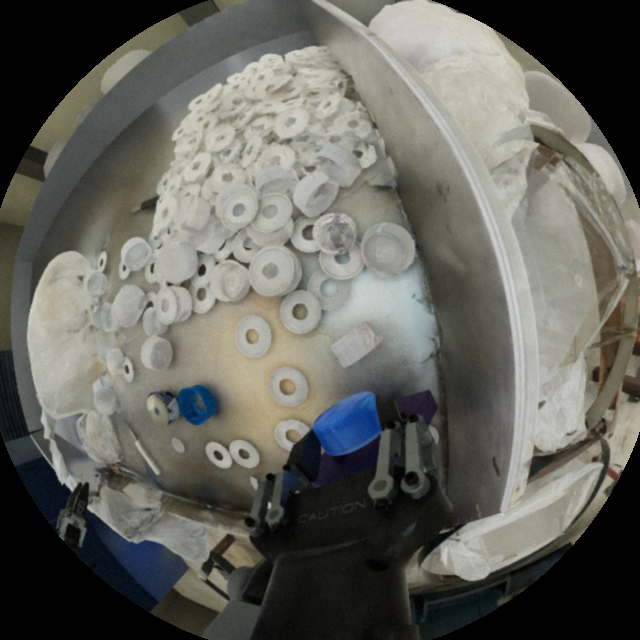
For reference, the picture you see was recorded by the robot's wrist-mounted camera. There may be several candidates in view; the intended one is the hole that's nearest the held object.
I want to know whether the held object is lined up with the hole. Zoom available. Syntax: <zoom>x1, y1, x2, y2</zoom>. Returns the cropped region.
<zoom>300, 380, 440, 520</zoom>
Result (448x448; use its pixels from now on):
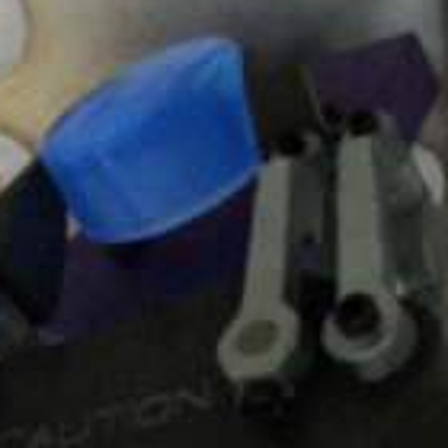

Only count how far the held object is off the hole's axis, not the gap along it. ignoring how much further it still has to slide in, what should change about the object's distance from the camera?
make it farther

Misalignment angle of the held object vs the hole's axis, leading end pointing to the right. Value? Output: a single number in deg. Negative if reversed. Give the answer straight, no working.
-1
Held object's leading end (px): [180, 170]
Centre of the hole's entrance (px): [196, 200]
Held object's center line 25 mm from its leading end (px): [132, 92]
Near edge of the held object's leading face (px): [207, 211]
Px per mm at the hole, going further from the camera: 1.4
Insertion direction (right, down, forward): [0.51, 0.85, -0.10]
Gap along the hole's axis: 18.7 mm
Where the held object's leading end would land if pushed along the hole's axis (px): [215, 224]
